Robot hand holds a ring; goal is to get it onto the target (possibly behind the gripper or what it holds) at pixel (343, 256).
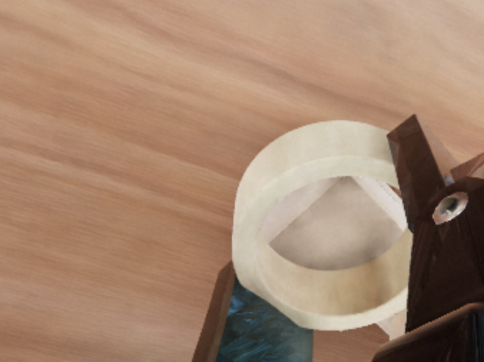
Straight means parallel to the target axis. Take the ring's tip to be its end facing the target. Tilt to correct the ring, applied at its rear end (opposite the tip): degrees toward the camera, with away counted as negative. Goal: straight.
14°
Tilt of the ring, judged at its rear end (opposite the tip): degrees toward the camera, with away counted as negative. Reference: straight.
-14°
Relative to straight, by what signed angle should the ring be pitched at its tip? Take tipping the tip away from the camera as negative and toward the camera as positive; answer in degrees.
-14°
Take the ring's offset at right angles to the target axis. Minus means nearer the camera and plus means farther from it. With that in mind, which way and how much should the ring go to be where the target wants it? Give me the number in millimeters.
+14.5 mm
